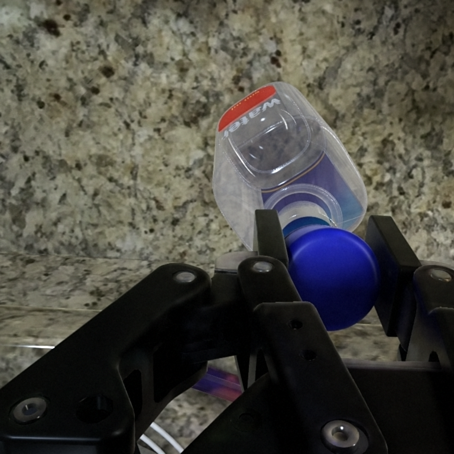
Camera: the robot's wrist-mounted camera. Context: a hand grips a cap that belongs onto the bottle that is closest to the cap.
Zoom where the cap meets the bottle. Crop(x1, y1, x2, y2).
crop(230, 160, 420, 350)
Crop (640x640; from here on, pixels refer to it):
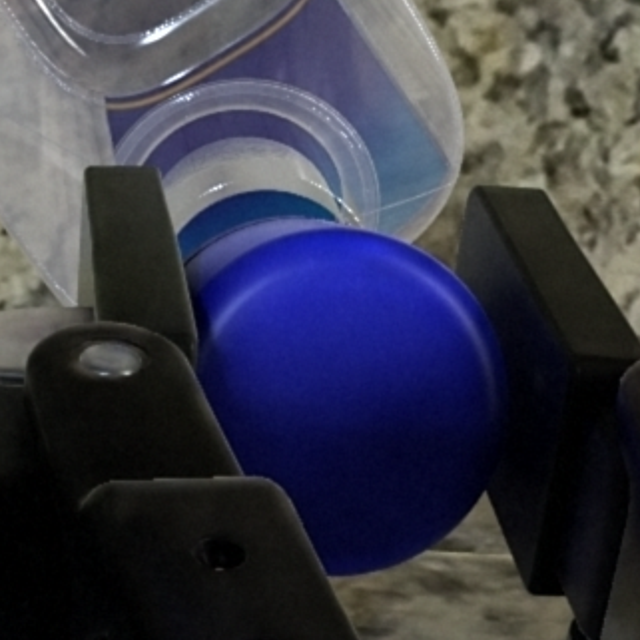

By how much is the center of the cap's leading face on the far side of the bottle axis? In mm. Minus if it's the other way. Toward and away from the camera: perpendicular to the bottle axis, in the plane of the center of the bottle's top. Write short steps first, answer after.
Leading end at (289, 374), bottle at (260, 284)
Gap along the axis ≈ 19.8 mm
Pushed straight on, it lands at (261, 288)
Its miss has a component of 4.5 px to the far side
Scale that way ≈ 8.46 px/mm
Offset = 4.5 / 8.46 = 0.5 mm
Answer: +0.5

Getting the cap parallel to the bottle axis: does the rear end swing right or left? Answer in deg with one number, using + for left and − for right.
+8

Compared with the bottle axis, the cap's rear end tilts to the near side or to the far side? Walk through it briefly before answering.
Leading end at (289, 374)
20 mm back along its center line: (332, 402)
If it were straight, that would be at (325, 482)
The difference has a component of 66.6 px to the near side
At about 10.13 px/mm, that's 66.6 / 10.13 = 6.6 mm
Its rear end leans asin(6.6 / 20) = 19° that way, so its leading end points to the far side
Answer: Near side

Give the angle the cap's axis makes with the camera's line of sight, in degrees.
12 degrees

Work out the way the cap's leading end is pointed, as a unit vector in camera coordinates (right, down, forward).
[-0.01, -0.03, 1.00]

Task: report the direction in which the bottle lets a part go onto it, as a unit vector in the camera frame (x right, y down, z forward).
[0.00, -0.39, 0.92]
